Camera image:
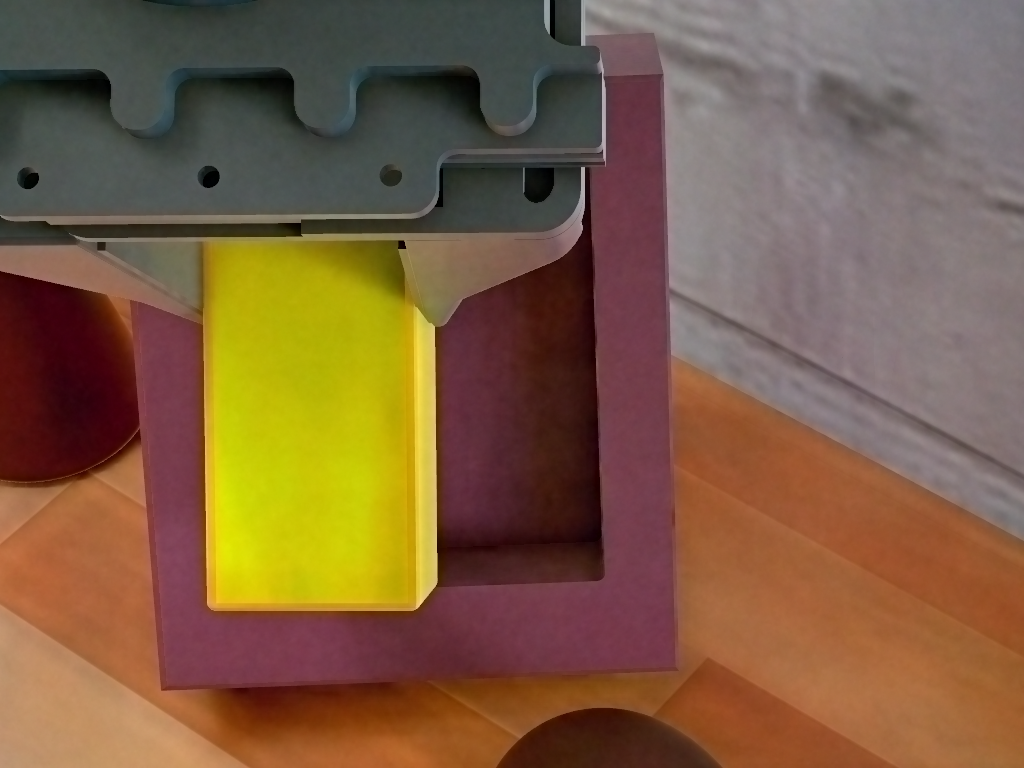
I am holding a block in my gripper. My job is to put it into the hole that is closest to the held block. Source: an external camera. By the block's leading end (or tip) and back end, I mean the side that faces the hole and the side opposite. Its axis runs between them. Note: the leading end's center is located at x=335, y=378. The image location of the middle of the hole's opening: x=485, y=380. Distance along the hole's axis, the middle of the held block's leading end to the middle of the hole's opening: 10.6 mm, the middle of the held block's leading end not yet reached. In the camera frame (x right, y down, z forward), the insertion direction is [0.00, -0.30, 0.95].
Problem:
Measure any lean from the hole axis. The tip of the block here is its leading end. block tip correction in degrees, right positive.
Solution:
-5
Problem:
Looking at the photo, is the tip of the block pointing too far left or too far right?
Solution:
It's pointing too far right.
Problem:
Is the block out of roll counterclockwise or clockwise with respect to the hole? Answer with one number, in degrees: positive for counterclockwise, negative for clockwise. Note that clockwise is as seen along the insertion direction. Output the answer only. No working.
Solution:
-1
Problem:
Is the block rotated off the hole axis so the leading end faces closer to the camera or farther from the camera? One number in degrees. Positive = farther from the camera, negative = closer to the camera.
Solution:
14
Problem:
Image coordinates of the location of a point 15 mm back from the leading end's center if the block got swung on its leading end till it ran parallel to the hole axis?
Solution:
x=330, y=411
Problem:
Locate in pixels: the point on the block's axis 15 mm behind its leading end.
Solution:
x=321, y=383
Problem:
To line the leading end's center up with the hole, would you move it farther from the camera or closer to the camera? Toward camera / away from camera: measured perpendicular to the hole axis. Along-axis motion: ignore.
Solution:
farther
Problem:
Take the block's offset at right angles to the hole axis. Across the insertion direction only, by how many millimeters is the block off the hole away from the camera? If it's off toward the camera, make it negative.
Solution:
-1.5 mm
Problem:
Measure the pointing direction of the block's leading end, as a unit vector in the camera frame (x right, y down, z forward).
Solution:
[0.07, -0.05, 1.00]
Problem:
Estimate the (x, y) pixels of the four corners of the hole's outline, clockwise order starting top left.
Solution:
x=360, y=171, x=591, y=161, x=605, y=580, x=383, y=589
